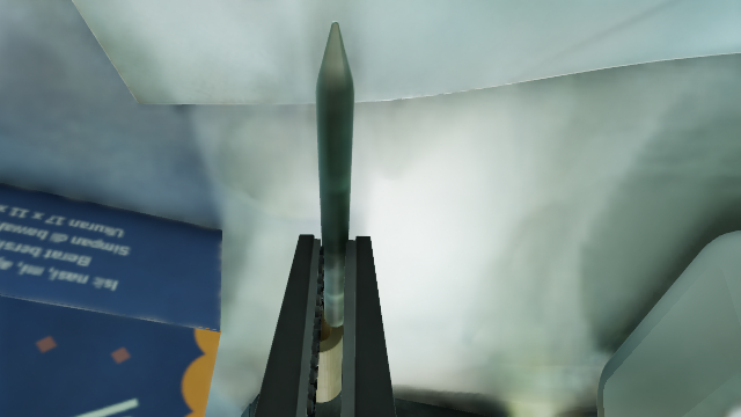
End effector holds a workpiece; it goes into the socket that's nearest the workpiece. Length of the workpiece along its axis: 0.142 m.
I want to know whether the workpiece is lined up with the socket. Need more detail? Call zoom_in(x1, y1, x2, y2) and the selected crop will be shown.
zoom_in(270, 260, 390, 380)
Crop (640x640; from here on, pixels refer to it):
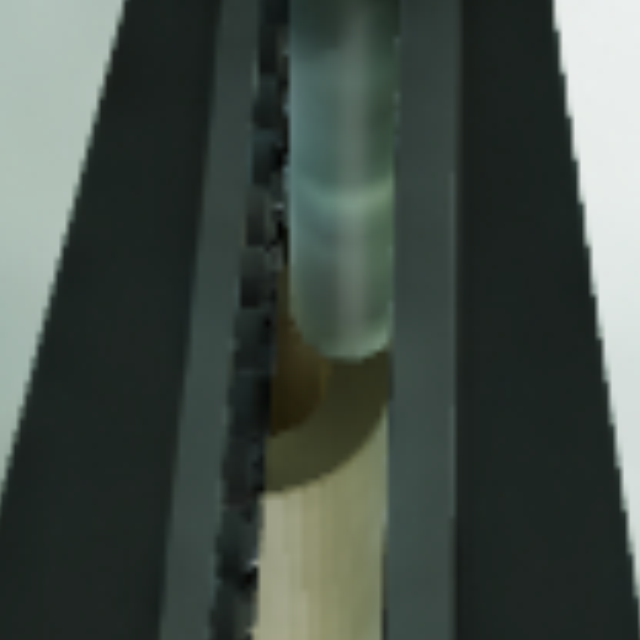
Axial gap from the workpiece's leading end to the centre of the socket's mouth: 1 mm
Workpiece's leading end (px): (347, 313)
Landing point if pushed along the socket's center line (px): (347, 319)

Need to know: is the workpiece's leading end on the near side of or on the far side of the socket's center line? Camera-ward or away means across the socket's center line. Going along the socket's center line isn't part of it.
Far side

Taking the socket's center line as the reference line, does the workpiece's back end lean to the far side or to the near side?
Near side

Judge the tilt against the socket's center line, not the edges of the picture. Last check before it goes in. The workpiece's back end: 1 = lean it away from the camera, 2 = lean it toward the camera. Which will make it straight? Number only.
1
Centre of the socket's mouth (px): (259, 374)
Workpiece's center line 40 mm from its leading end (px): (348, 74)
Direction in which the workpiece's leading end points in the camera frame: [-0.06, 0.55, 0.84]
